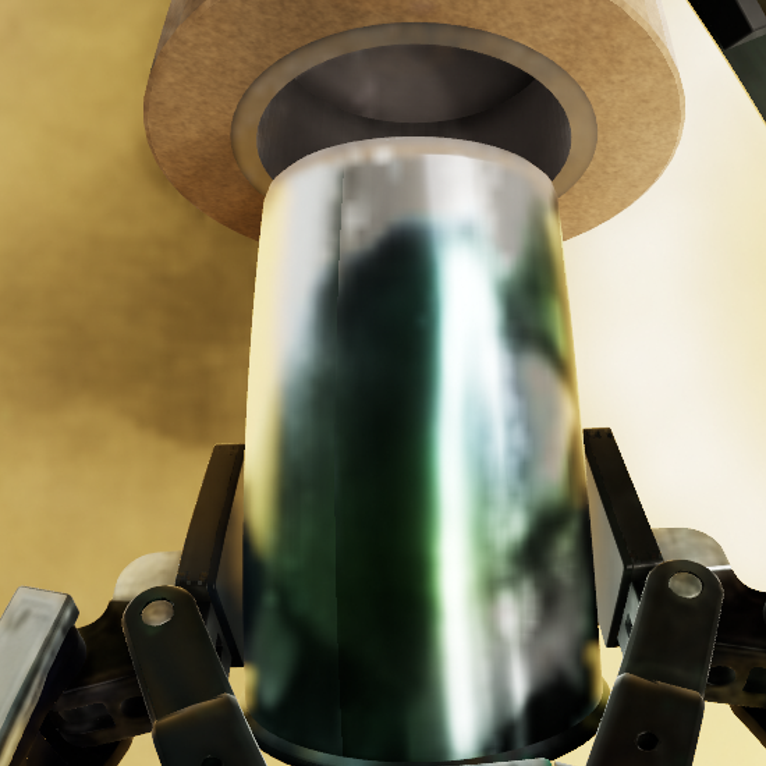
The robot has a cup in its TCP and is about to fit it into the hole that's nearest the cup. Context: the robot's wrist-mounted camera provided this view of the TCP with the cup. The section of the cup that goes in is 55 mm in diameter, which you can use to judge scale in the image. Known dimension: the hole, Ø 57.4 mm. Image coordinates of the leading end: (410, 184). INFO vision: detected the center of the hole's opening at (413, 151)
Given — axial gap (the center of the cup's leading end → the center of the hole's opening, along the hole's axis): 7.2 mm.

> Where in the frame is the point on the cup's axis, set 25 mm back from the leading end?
(411, 322)
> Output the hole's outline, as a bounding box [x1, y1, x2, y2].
[256, 44, 571, 227]
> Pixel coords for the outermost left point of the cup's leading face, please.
(276, 187)
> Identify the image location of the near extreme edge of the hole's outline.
(416, 43)
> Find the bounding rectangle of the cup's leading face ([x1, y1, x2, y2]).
[274, 130, 547, 222]
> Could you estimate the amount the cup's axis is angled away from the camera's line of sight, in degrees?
71 degrees
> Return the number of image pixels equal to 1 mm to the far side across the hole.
3.1
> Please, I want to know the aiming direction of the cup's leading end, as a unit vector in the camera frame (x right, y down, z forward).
[-0.02, -1.00, 0.03]
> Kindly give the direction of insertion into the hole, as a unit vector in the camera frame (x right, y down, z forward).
[-0.04, -0.96, 0.26]
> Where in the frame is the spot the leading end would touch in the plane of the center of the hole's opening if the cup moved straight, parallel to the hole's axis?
(411, 151)
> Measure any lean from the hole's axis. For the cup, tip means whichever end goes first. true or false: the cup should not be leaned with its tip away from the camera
false
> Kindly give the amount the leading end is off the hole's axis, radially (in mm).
0.4 mm
